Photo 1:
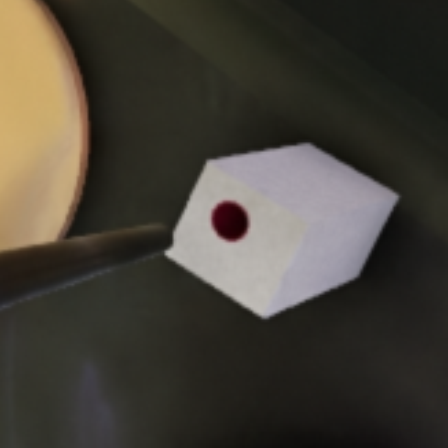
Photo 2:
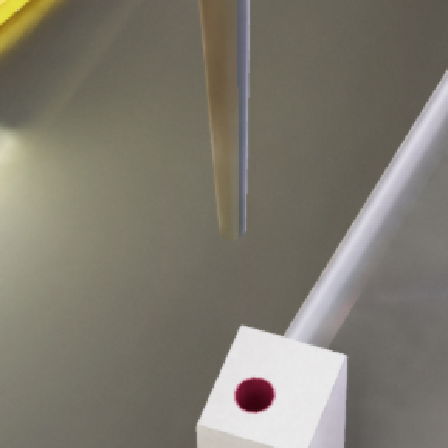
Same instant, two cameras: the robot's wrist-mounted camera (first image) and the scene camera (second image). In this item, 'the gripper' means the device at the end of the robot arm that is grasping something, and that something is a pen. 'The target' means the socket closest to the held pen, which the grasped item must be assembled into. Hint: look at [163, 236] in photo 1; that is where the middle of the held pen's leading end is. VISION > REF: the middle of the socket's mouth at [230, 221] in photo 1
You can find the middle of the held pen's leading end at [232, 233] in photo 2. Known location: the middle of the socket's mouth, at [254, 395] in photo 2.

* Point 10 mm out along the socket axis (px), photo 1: [201, 228]
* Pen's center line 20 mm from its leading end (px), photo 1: [86, 257]
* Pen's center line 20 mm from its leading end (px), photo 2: [229, 144]
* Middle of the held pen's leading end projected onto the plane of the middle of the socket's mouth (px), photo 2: [236, 364]
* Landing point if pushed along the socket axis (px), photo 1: [265, 210]
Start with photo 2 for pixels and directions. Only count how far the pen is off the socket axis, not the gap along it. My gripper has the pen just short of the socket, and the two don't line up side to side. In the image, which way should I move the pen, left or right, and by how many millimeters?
Right, 2.7 mm
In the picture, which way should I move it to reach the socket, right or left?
right
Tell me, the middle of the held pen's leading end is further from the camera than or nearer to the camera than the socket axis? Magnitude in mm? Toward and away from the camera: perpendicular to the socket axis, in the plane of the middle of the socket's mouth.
5.8 mm further
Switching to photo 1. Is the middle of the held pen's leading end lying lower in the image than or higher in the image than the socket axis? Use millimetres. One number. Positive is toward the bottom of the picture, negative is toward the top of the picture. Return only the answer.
-0.3
